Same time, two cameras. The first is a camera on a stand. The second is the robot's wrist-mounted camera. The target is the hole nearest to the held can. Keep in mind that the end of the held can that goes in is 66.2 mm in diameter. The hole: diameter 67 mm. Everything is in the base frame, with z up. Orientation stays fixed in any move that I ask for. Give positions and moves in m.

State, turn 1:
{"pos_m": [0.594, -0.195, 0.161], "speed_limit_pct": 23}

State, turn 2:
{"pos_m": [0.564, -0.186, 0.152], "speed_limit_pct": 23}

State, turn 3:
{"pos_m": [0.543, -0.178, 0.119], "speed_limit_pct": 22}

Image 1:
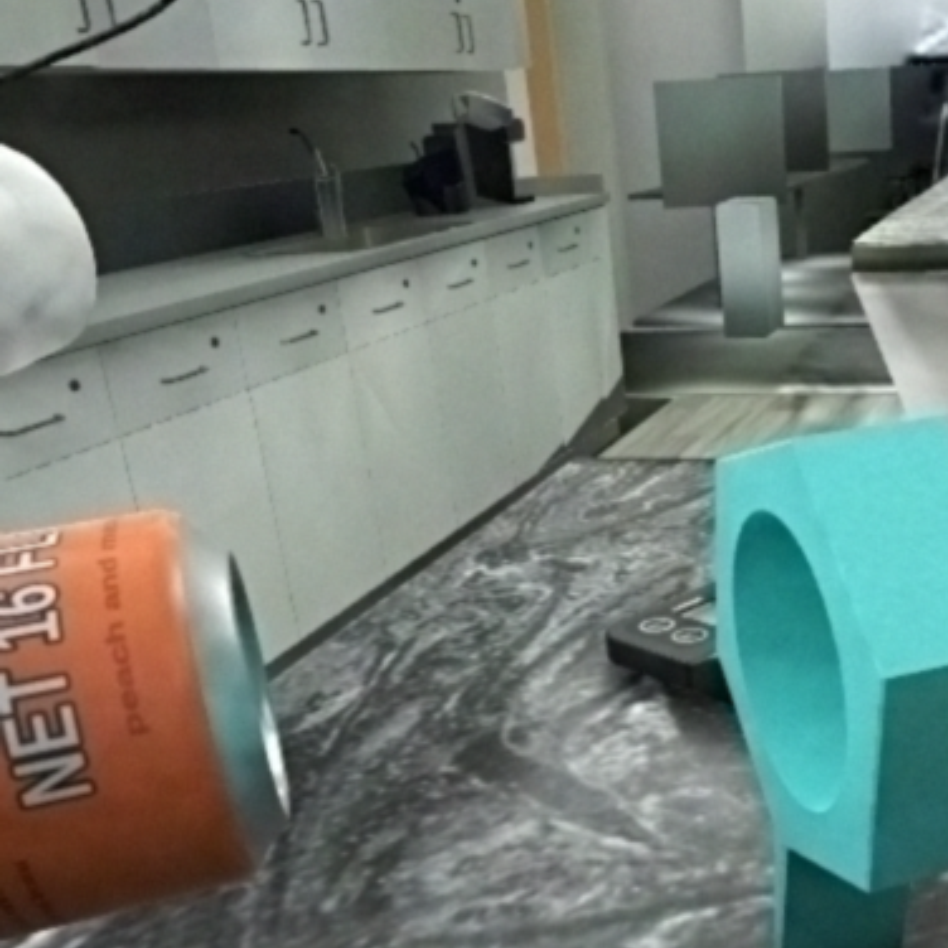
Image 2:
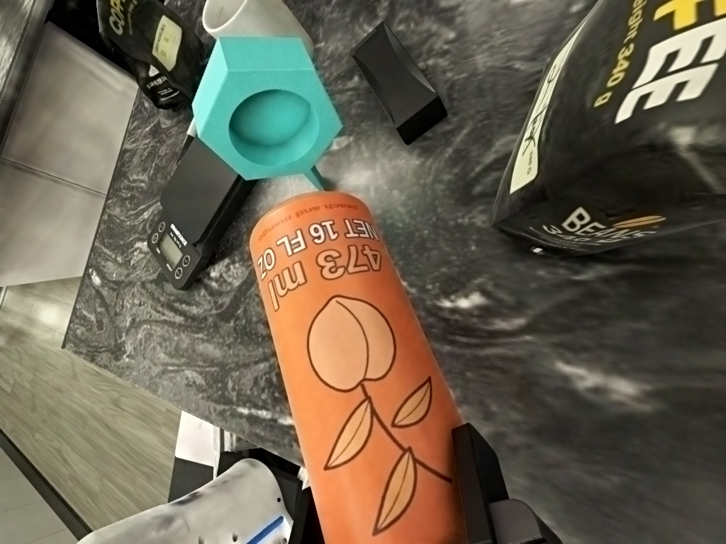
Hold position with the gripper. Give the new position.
[0.543, -0.178, 0.119]

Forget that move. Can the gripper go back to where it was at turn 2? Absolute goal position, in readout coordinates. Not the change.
[0.564, -0.186, 0.152]
